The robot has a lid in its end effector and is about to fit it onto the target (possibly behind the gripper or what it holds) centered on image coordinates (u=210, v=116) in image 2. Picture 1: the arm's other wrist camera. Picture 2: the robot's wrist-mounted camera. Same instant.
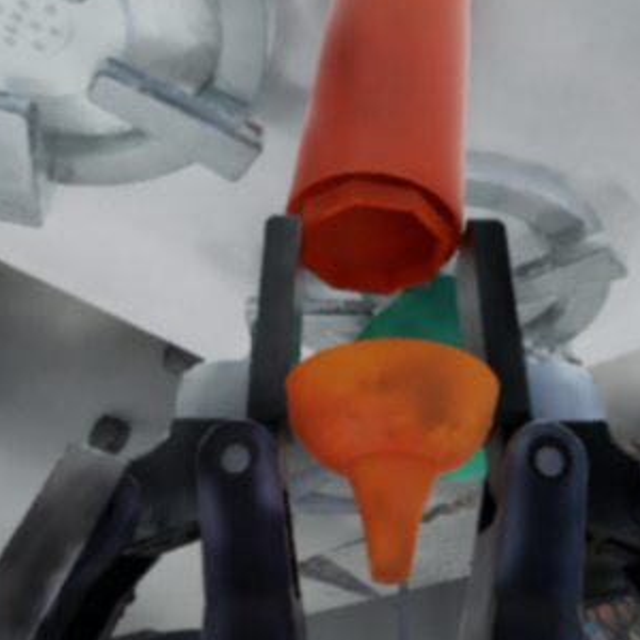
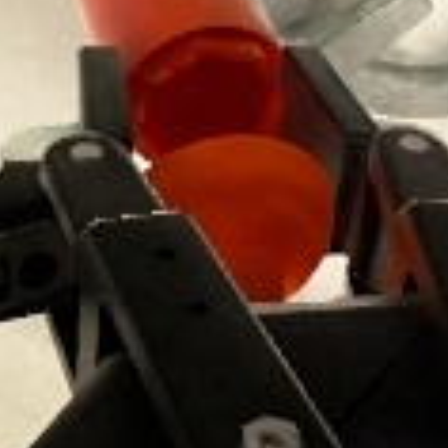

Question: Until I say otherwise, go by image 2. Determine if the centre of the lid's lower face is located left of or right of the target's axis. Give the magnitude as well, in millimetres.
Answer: 3 mm left
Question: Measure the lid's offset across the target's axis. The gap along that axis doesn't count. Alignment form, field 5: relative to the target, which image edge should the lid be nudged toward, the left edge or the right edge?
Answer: Right edge
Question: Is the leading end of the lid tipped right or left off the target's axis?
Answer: right
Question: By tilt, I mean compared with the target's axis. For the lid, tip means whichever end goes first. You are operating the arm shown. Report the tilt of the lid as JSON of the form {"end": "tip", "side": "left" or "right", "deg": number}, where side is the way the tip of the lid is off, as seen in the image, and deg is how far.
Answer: {"end": "tip", "side": "right", "deg": 3}
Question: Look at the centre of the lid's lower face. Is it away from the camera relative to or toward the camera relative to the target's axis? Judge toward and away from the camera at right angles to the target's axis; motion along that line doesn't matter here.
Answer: toward
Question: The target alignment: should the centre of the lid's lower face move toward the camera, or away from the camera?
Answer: away
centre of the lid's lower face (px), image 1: (390, 392)
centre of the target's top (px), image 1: (371, 251)
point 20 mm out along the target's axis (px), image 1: (369, 342)
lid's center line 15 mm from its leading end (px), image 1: (394, 481)
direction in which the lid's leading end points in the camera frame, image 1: [-0.01, -0.77, 0.63]
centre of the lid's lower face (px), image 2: (224, 220)
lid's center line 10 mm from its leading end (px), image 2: (233, 266)
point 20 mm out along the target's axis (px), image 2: (234, 189)
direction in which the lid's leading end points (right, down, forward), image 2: [-0.01, -0.56, 0.83]
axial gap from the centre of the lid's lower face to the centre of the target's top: 29 mm
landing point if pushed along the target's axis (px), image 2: (191, 110)
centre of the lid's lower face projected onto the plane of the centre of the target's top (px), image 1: (391, 256)
